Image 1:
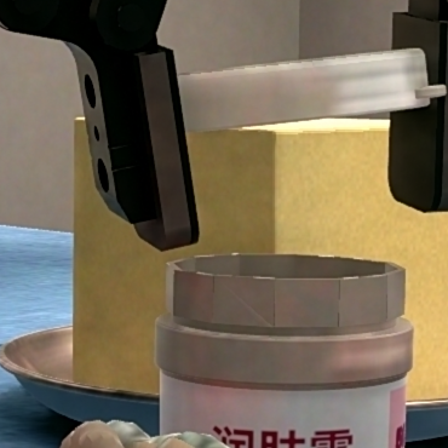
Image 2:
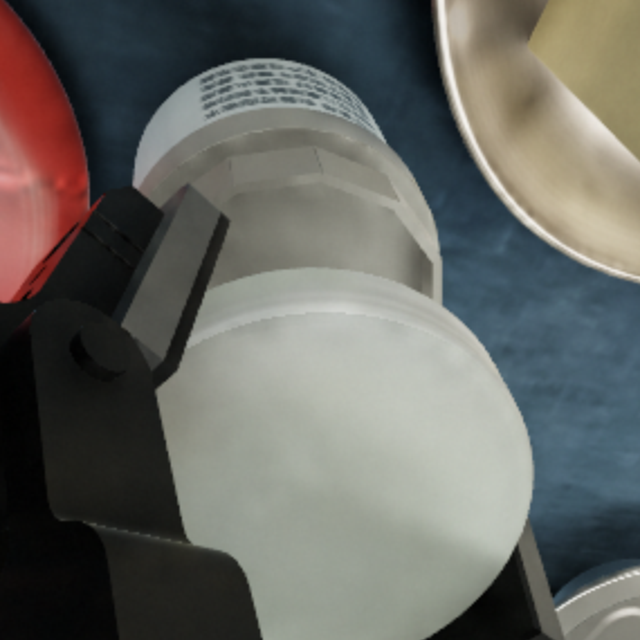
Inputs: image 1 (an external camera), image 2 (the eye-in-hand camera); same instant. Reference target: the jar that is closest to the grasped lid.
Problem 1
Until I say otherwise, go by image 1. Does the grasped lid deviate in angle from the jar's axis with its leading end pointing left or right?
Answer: Right
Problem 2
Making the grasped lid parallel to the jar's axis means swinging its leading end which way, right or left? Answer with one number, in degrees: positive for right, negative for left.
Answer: -7
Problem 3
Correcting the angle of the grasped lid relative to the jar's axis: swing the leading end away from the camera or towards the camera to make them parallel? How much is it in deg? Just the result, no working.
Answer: Away, 1°
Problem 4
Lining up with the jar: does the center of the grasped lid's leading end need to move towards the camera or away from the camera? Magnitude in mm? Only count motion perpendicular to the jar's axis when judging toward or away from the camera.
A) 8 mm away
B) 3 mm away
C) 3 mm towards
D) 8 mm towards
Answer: B
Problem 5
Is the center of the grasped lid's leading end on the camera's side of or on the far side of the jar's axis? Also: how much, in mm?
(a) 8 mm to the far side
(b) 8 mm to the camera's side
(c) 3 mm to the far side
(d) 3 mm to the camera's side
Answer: d
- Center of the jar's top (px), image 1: (284, 265)
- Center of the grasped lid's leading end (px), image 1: (293, 119)
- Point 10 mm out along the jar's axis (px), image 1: (285, 213)
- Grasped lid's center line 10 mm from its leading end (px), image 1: (288, 67)
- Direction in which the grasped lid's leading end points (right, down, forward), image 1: [0.11, 0.99, 0.03]
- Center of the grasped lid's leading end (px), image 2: (304, 459)
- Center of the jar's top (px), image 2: (294, 315)
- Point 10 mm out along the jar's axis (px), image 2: (303, 355)
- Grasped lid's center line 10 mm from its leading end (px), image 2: (312, 511)
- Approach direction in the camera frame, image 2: [-0.18, -0.57, 0.80]
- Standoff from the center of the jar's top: 28 mm
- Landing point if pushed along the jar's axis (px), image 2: (278, 330)
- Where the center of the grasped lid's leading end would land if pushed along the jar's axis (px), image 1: (290, 267)
